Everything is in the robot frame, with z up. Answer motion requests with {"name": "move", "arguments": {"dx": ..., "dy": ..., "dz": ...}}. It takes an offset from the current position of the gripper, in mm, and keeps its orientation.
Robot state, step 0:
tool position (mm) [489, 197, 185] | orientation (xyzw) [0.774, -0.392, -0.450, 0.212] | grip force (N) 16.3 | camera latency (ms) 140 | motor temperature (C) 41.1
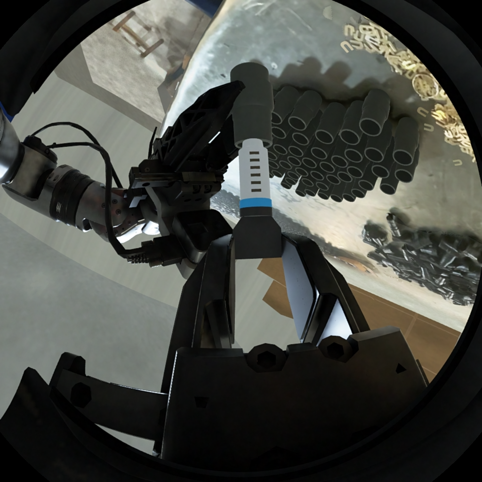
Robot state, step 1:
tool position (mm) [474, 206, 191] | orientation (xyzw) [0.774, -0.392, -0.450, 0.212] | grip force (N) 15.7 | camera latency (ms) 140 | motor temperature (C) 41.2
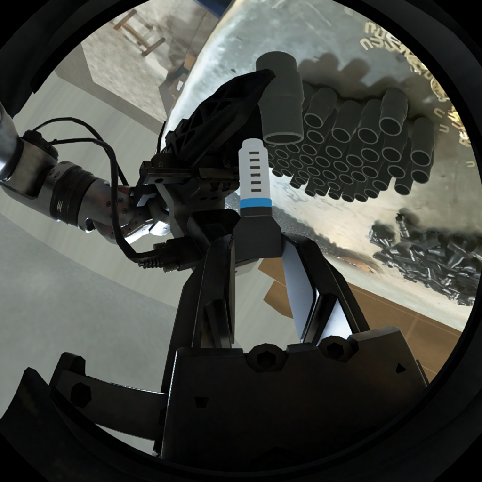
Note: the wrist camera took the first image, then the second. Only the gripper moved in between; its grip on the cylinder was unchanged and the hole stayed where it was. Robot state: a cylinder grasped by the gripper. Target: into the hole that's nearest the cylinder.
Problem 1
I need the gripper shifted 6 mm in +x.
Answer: {"name": "move", "arguments": {"dx": 6, "dy": 0, "dz": 0}}
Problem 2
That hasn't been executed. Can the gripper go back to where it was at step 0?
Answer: {"name": "move", "arguments": {"dx": 15, "dy": -9, "dz": -6}}
